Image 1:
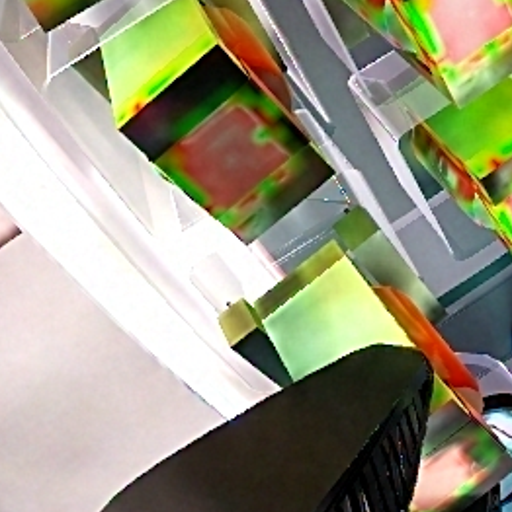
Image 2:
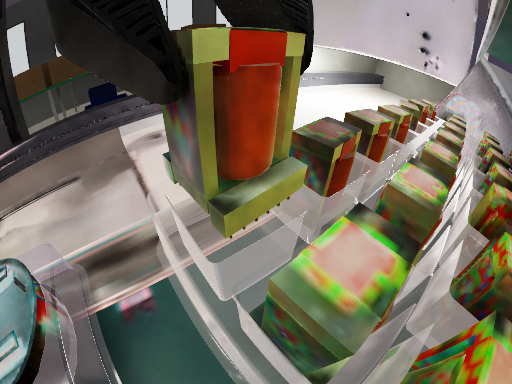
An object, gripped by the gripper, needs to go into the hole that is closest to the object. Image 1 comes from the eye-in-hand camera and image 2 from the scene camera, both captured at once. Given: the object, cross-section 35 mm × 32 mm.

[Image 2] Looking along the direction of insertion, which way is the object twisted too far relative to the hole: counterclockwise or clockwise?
counterclockwise
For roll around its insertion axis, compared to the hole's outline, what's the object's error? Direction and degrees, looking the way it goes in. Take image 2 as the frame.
Counterclockwise 6°
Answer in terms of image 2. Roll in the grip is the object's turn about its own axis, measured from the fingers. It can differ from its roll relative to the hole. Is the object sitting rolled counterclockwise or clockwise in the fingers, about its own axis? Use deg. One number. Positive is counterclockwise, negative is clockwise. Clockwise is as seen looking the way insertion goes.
5
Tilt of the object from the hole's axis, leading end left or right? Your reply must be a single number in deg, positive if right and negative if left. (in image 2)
-1
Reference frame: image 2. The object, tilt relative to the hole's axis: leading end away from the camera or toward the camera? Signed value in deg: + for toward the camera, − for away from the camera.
-3
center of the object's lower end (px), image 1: (319, 289)
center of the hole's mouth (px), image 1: (313, 280)
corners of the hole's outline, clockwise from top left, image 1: (183, 271), (356, 163), (426, 284), (277, 377)
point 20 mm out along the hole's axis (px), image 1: (347, 342)
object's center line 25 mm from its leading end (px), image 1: (370, 367)
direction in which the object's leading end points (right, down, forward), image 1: [-0.42, -0.40, 0.82]
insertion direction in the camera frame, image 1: [-0.37, -0.42, 0.83]
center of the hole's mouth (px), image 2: (232, 199)
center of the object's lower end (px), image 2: (232, 191)
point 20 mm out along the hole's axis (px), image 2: (230, 149)
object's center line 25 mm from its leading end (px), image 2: (231, 126)
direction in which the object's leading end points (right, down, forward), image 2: [-0.05, 0.74, 0.67]
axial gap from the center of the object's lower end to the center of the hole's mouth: 3 mm
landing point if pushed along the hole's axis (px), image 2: (232, 199)
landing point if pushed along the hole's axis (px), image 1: (313, 279)
